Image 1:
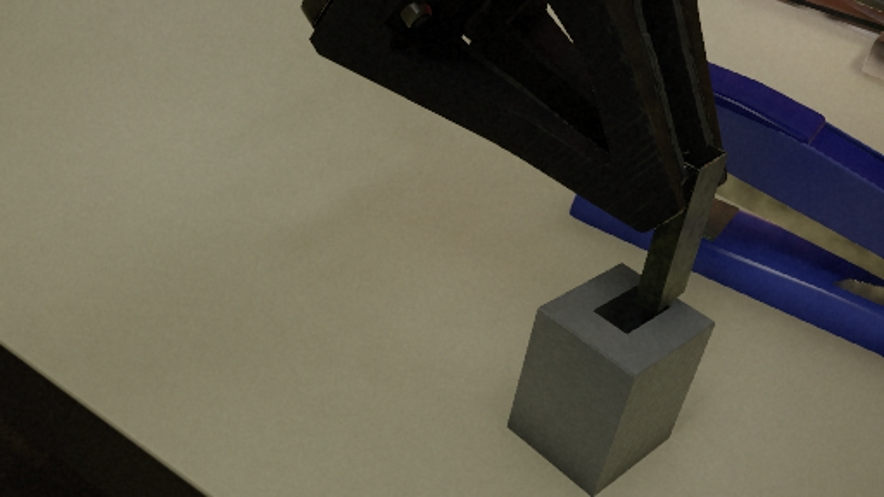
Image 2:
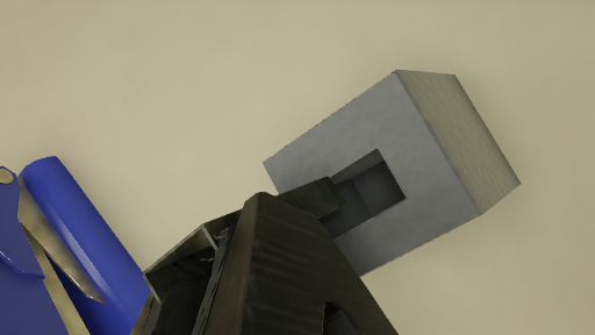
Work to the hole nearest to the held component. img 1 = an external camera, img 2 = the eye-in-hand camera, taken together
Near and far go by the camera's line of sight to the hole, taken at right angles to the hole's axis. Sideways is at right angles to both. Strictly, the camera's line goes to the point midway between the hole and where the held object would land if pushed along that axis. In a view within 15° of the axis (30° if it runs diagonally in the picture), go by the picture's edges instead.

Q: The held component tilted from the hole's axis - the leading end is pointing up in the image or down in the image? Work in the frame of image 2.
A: up

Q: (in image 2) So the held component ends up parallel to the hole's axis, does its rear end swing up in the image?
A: yes

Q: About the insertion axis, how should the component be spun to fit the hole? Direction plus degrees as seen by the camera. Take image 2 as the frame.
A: CW 4°

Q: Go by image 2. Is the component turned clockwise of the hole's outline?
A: No.

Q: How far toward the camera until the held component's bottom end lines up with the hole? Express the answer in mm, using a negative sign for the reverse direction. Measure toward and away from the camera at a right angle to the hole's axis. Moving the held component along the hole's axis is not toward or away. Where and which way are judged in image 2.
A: 7.4

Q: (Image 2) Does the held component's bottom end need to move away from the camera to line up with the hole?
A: no
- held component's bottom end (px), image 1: [659, 297]
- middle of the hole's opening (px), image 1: [632, 309]
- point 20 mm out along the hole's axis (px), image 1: [658, 230]
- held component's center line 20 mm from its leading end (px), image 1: [683, 217]
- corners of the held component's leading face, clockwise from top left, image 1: [633, 301], [662, 280], [684, 292], [656, 314]
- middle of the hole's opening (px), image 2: [352, 196]
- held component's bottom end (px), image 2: [310, 208]
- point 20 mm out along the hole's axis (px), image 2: [291, 218]
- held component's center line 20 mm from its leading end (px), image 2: [246, 239]
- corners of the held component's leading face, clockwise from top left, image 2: [277, 213], [327, 175], [346, 203], [294, 240]
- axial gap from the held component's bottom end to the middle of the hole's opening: 1.2 mm
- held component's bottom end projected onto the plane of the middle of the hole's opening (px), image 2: [314, 207]
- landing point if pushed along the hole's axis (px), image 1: [658, 301]
